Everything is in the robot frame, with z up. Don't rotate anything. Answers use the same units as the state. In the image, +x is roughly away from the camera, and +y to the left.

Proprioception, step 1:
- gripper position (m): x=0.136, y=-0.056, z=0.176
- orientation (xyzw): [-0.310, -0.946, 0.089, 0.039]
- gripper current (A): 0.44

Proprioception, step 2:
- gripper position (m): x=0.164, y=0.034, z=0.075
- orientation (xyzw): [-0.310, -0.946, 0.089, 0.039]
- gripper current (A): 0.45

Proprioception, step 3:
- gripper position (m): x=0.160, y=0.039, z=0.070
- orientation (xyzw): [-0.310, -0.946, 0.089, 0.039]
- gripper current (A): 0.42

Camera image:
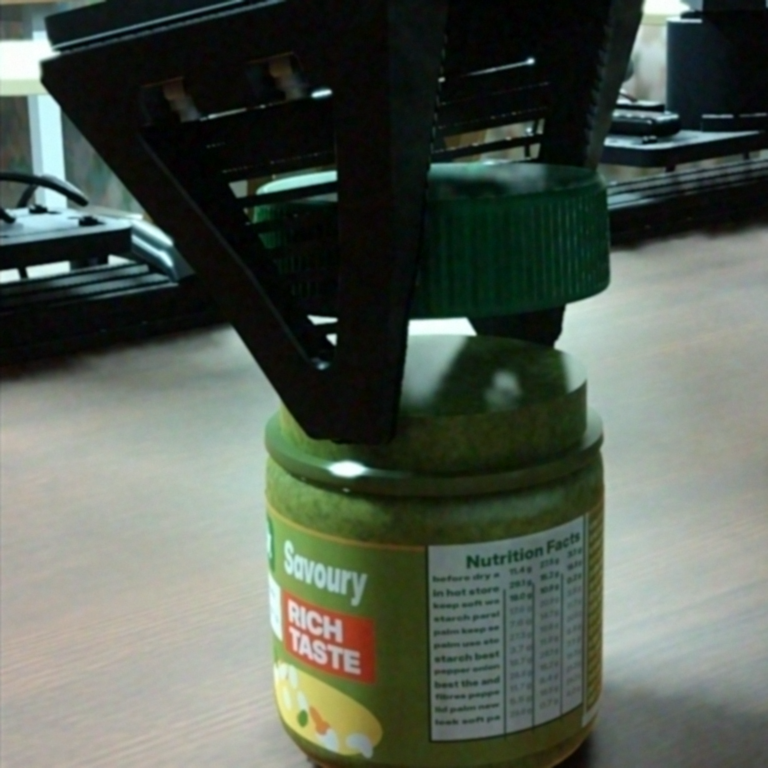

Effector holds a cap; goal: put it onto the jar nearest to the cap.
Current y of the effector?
0.039 m
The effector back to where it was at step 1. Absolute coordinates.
x=0.136, y=-0.056, z=0.176
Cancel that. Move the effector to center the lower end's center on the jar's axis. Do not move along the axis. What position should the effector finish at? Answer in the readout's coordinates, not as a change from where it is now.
x=0.160, y=0.040, z=0.070
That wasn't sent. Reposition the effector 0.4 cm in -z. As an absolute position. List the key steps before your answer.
Now at x=0.160, y=0.039, z=0.070
Move by x=0.000, y=0.000, z=-0.004
x: 0.160 + 0.000 = 0.160
y: 0.039 + 0.000 = 0.039
z: 0.070 - 0.004 = 0.066
So: x=0.160, y=0.039, z=0.066
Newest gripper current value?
0.42 A
